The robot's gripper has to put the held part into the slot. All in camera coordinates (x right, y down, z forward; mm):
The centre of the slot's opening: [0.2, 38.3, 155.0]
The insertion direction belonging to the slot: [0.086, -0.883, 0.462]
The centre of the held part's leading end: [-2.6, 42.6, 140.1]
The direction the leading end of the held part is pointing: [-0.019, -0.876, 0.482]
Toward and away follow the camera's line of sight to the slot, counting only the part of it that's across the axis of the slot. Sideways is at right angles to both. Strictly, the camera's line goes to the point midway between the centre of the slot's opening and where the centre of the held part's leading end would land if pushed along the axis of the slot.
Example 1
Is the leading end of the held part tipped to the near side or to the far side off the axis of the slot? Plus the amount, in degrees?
1° to the far side
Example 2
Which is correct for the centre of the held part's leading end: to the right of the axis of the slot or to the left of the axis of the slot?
left
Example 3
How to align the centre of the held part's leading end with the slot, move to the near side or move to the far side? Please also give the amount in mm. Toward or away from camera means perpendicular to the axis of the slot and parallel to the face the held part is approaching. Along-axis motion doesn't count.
11.2 mm to the far side
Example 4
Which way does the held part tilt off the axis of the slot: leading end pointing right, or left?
left
